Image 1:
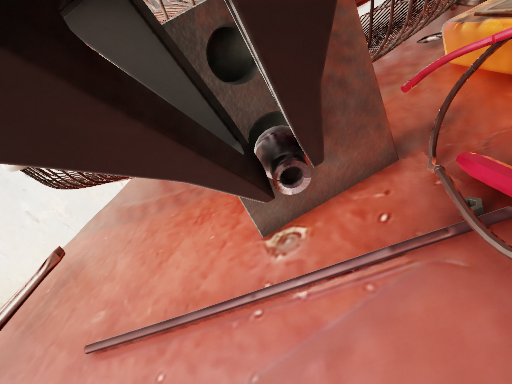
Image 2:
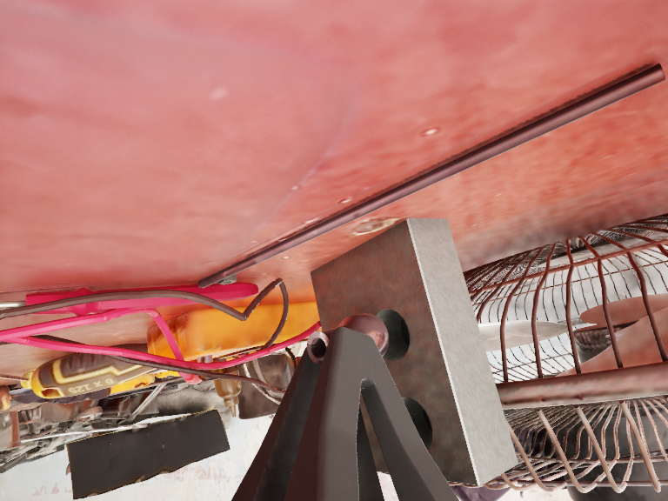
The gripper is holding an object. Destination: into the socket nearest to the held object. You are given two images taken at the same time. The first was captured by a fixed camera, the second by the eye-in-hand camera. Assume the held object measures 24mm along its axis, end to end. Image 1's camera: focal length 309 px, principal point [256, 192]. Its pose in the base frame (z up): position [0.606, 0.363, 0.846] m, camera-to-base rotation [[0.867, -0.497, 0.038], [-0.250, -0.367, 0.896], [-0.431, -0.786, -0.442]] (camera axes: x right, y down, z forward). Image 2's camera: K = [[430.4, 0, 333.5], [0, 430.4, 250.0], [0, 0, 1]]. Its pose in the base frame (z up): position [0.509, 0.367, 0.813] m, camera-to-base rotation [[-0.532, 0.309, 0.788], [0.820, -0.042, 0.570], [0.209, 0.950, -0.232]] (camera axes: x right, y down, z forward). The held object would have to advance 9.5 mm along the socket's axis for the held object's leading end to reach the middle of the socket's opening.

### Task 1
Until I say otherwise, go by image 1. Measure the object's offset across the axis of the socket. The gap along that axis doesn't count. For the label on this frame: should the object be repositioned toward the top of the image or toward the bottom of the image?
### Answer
Top
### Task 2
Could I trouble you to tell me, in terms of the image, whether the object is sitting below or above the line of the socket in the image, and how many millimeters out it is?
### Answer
Below, 1.4 mm
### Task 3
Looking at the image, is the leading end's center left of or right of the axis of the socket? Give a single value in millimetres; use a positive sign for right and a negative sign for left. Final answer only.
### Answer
-1.4
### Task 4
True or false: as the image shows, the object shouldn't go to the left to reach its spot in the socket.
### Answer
True
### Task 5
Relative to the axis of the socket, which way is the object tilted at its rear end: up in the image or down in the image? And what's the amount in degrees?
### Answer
4 degrees down
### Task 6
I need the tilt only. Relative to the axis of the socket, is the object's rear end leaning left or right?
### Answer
Left
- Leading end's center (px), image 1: [278, 147]
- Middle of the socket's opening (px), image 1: [274, 137]
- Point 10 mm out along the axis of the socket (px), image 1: [283, 143]
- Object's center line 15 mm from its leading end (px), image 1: [285, 164]
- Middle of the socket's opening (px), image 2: [389, 335]
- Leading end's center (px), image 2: [372, 336]
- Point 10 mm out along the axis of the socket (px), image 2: [367, 339]
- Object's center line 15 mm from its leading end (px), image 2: [341, 343]
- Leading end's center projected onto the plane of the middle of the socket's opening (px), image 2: [392, 332]
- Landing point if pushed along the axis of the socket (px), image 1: [270, 141]
